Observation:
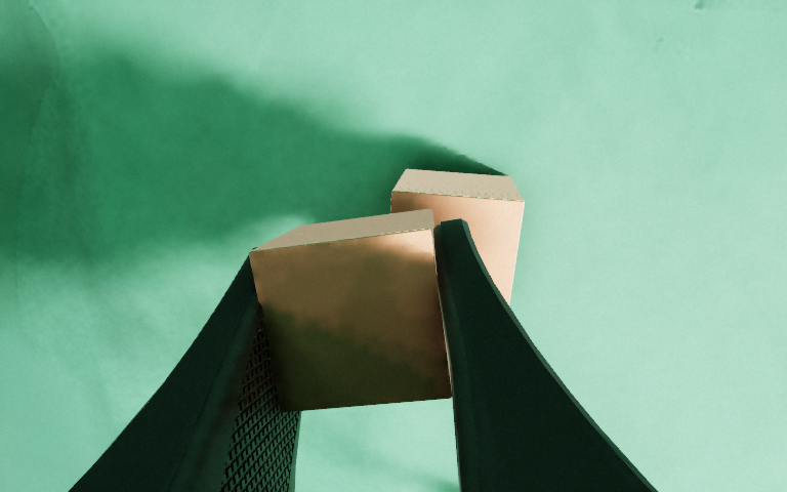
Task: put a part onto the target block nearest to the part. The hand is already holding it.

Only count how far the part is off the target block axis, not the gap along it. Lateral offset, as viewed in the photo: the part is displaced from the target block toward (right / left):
Left
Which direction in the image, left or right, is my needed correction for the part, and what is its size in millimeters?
Right, 16.2 mm
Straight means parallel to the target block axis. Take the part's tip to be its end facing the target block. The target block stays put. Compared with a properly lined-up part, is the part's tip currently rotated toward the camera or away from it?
The tip is rotated 9° away from the camera.
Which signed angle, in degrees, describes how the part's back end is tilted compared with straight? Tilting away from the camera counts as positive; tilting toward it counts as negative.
-9°
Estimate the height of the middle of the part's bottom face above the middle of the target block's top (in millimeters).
9.0
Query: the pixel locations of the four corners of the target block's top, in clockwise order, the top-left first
(390, 190), (526, 200), (508, 317), (385, 304)
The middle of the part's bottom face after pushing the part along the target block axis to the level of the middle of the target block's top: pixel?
(380, 265)
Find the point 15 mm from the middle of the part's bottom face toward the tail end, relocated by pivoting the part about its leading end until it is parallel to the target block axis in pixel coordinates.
(361, 310)
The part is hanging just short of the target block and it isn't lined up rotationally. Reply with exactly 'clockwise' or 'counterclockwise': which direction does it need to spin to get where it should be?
clockwise
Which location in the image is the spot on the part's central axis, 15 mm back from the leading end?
(364, 300)
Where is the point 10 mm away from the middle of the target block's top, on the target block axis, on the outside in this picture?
(450, 271)
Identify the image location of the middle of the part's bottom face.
(374, 280)
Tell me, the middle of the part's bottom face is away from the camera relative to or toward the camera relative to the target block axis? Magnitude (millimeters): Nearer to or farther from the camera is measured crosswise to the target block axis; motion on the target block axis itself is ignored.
7.1 mm away
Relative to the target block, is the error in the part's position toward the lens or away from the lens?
Away from the lens
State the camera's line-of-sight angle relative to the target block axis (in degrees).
21
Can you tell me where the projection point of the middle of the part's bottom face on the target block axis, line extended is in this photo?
(450, 270)
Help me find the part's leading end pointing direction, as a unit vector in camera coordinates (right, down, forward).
[0.09, -0.19, 0.98]
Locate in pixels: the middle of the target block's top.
(451, 255)
